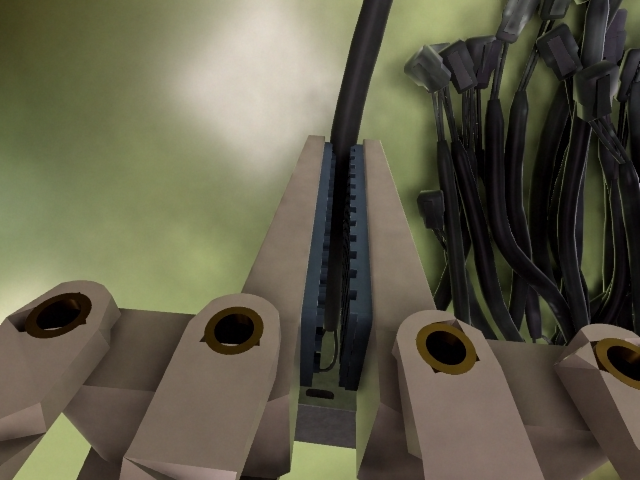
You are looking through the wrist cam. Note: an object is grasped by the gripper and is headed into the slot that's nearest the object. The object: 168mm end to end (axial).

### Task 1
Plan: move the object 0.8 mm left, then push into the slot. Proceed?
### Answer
Not yet. That move goes the wrong way. Swing the object's tail end 3° away from the camera, pivoting on its leading end. Move the object 0.8 mm right. Then slide it straight in.
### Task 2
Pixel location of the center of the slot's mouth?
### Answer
(319, 393)
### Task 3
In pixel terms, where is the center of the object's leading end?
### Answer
(321, 371)
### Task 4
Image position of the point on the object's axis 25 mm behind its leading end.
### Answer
(328, 324)
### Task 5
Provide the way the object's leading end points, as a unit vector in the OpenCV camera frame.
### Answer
[-0.10, 0.84, 0.53]
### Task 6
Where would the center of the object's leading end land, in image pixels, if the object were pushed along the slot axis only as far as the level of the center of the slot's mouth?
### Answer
(317, 393)
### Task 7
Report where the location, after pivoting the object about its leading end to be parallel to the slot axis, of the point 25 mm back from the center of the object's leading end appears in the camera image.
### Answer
(329, 321)
